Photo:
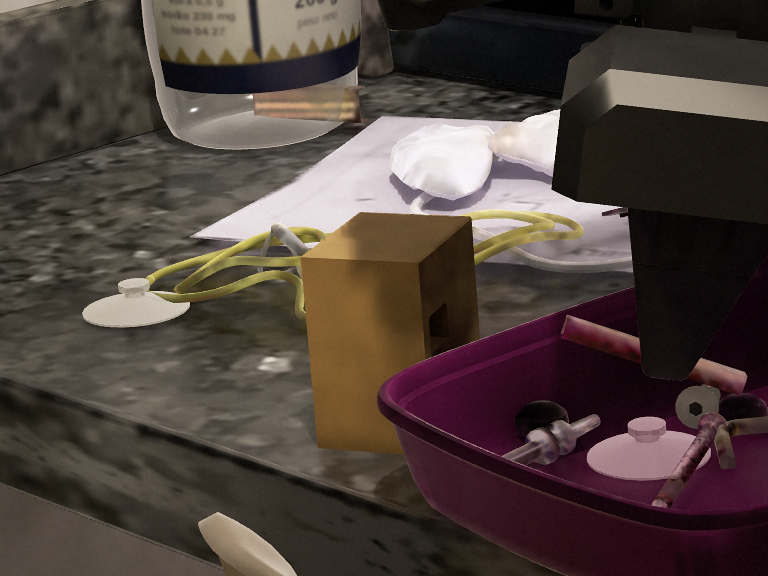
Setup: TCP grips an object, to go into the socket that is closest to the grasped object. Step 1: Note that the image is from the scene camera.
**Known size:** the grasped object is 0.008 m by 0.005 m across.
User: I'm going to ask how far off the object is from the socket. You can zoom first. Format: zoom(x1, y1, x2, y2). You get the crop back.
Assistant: zoom(320, 150, 670, 500)
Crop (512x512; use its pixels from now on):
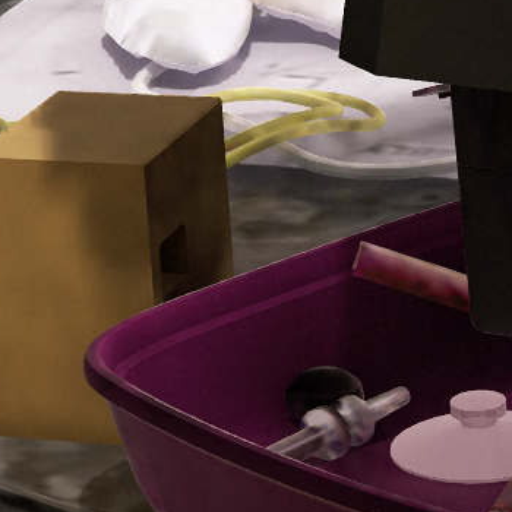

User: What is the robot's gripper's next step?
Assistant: Tilt the object's back end 15° up in the image and 22° closer to the camera, pivoting on its leading end. Roll it 14° counterclockwise, as seen from its back end. Shift the object 2.1 mm down in the image. Then push it straight in.

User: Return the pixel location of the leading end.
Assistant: (357, 257)

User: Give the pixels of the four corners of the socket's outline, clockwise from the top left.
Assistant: (158, 245), (184, 221), (188, 274), (162, 298)

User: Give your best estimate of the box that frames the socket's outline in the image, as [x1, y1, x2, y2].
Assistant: [158, 221, 188, 298]

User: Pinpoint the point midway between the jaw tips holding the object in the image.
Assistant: (510, 321)

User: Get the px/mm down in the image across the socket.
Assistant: 5.9

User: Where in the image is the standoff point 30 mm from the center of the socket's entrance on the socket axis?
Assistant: (340, 269)

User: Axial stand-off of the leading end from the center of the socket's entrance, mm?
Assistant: 32.9 mm

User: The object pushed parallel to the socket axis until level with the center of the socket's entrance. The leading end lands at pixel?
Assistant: (174, 247)

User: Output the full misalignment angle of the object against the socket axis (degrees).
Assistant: 26
